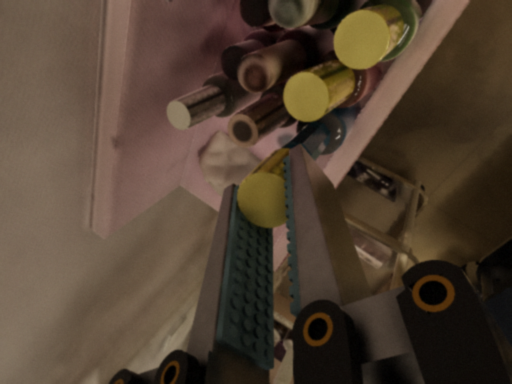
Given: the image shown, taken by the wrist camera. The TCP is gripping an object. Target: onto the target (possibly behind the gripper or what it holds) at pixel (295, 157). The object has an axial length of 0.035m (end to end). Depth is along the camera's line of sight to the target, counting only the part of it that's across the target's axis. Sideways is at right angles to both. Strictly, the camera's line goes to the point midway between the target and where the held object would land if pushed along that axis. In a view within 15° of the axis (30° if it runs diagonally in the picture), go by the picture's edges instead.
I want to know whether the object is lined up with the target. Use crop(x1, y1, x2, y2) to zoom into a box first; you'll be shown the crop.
crop(220, 120, 350, 250)
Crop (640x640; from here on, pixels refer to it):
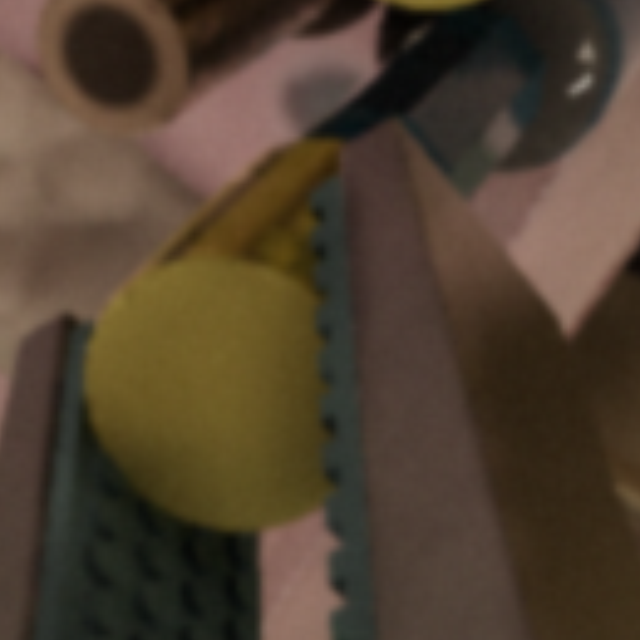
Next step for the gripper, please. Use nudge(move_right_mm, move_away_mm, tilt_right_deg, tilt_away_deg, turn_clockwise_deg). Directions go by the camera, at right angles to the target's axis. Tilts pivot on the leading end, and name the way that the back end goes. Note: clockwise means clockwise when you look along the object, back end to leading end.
nudge(-1.4, 2.1, -2, 14, 0)
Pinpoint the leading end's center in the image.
(325, 255)
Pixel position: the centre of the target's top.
(371, 184)
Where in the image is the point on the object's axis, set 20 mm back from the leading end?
(273, 328)
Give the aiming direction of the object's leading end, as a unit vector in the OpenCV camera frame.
[0.28, -0.33, 0.90]
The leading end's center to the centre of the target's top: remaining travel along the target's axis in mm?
17.2 mm
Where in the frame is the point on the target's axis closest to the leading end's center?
(300, 259)
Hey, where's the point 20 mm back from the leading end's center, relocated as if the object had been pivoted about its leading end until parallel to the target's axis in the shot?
(226, 361)
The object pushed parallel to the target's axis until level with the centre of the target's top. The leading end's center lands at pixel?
(395, 180)
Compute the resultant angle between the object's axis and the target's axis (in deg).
15
